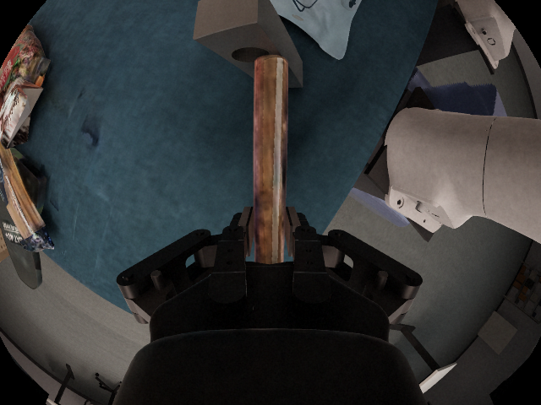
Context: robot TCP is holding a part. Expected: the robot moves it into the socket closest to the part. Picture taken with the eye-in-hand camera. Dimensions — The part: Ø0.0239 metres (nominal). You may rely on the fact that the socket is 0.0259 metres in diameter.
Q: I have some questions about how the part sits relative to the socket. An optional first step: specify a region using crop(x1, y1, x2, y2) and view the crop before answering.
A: crop(200, 20, 360, 180)
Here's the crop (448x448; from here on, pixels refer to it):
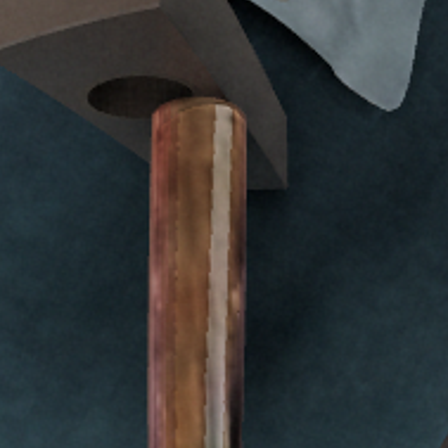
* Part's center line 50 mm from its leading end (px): [196, 296]
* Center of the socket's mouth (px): [140, 98]
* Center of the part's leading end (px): [199, 112]
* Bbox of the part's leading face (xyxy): [153, 93, 245, 128]
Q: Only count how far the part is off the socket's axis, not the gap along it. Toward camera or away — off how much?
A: 8.0 mm away from the camera.
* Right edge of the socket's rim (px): [194, 98]
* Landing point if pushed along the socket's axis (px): [199, 111]
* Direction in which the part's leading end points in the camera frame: [0.01, -0.96, -0.27]
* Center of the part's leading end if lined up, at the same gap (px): [140, 99]
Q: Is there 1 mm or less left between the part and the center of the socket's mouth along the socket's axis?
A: Yes
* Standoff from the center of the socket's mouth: 0.3 mm
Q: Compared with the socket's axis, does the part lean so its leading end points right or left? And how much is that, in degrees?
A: 0 degrees
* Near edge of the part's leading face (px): [201, 93]
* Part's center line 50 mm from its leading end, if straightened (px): [198, 296]
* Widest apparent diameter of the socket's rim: 107 px
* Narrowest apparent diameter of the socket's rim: 42 px
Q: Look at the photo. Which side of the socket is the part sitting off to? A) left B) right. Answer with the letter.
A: B
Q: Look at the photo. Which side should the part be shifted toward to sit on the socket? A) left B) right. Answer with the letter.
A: A
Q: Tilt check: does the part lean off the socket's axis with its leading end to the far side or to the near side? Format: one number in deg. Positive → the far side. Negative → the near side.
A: 0
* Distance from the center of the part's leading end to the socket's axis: 16.5 mm
